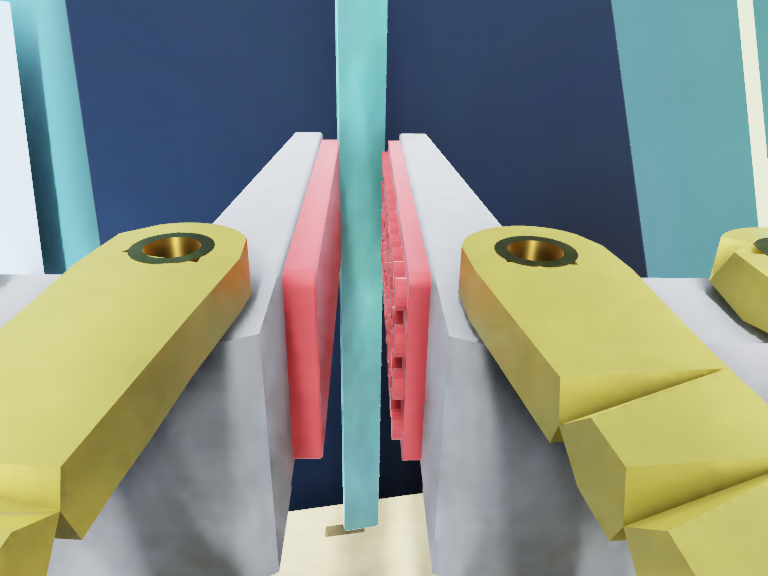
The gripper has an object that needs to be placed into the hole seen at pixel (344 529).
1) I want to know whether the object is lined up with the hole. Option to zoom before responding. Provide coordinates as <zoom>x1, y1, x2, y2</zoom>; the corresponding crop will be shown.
<zoom>280, 386, 470, 576</zoom>
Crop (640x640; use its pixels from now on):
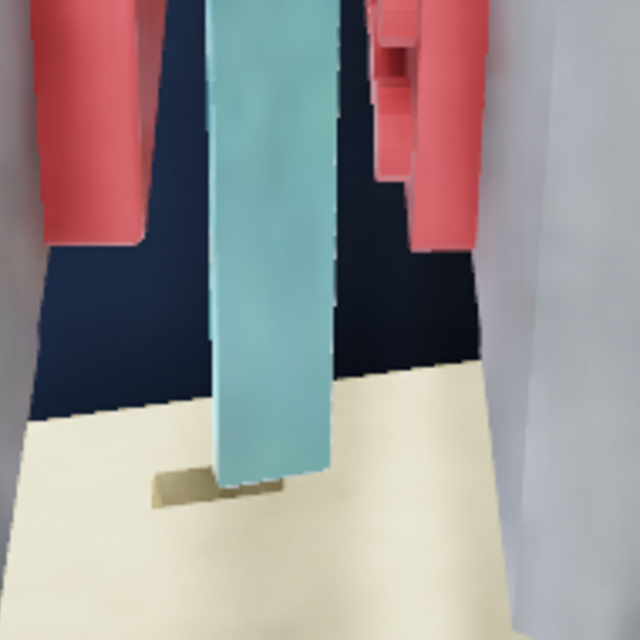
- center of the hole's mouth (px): (218, 482)
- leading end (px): (272, 471)
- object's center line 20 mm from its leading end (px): (272, 248)
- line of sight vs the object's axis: 42.7°
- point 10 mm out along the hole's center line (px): (198, 377)
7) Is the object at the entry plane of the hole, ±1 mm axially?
no
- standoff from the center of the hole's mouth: 12.7 mm
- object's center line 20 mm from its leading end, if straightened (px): (229, 228)
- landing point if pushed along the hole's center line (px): (297, 614)
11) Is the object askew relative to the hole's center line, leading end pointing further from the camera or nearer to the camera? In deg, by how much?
8.0° further
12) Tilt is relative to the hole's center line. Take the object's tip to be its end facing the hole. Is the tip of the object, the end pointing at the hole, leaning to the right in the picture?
No
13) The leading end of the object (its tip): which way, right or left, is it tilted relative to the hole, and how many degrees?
Left, 7.1°
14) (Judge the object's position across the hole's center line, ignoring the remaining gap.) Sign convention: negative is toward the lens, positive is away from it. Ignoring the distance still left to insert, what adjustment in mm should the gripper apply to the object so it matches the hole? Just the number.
15.3
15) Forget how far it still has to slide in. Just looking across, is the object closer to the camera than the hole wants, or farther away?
closer
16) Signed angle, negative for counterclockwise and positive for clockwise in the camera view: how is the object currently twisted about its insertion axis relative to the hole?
-9.6°
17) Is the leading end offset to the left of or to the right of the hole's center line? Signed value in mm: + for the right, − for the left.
+4.0
